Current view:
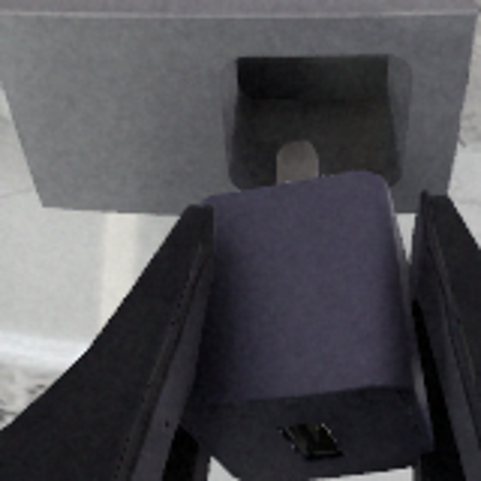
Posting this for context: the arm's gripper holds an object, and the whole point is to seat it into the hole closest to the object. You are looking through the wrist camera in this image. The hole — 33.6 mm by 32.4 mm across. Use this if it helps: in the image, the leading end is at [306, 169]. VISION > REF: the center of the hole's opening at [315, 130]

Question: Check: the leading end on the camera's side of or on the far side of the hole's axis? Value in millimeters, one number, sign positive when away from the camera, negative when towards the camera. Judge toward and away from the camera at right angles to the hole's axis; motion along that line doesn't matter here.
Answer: 1
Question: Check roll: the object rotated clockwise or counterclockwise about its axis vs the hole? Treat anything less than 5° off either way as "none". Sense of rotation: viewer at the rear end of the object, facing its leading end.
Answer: counterclockwise
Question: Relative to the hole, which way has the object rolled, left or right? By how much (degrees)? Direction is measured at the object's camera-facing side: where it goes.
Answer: left, 13.8°
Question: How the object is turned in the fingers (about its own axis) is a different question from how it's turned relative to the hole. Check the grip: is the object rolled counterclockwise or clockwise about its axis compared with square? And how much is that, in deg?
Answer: counterclockwise, 14.2°
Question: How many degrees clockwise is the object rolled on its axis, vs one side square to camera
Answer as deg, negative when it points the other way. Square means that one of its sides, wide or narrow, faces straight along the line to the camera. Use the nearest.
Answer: -13.0
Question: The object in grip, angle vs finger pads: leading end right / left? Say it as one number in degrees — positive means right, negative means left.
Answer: -1.2
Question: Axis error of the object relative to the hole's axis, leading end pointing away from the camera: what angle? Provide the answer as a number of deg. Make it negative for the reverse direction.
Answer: 0.5
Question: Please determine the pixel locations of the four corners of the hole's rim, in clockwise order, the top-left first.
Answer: [216, 56], [415, 53], [400, 190], [230, 193]
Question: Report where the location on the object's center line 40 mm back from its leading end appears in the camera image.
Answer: [311, 382]
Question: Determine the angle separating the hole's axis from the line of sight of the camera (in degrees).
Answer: 43.5°
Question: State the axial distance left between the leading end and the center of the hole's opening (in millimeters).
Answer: 9 mm
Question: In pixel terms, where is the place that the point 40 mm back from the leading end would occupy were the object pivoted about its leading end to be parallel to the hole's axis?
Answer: [310, 383]
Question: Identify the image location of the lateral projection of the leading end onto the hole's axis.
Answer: [317, 167]
